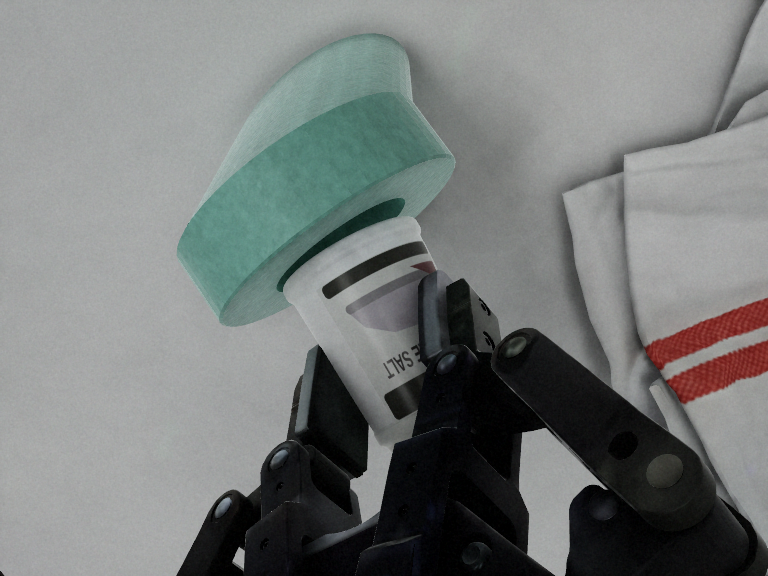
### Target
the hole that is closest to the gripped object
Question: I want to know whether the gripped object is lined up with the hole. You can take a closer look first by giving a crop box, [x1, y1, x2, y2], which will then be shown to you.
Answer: [220, 160, 510, 450]
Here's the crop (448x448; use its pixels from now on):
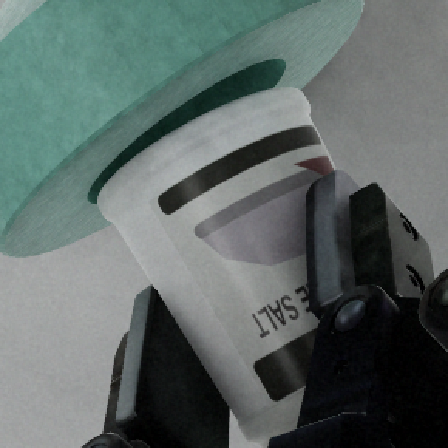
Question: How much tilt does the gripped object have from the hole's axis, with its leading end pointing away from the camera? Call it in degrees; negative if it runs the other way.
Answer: 1
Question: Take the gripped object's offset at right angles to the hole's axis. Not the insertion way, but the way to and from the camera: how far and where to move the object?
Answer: 3.2 mm closer to the camera
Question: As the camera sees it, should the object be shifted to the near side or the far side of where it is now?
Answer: the near side
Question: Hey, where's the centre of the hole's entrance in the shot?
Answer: [188, 133]
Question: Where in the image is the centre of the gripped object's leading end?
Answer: [198, 145]
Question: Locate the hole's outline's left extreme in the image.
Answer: [89, 203]
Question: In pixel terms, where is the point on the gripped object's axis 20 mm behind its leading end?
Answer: [249, 237]
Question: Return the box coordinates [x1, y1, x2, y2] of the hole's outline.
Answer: [87, 58, 285, 204]
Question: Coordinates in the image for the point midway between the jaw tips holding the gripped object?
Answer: [269, 266]
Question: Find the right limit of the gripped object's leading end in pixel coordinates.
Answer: [301, 88]
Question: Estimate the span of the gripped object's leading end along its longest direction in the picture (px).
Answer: 233
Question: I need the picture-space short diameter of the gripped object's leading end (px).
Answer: 49
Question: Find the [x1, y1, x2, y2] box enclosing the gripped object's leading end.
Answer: [93, 83, 300, 203]
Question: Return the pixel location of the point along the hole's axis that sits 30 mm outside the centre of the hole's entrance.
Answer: [281, 264]
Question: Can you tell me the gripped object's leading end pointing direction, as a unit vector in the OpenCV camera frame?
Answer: [-0.48, -0.87, 0.14]
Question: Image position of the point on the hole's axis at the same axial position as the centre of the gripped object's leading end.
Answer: [195, 143]
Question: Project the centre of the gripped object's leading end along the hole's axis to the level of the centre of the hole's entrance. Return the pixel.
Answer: [191, 135]
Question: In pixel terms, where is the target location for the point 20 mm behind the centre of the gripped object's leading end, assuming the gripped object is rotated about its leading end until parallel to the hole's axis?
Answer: [259, 231]
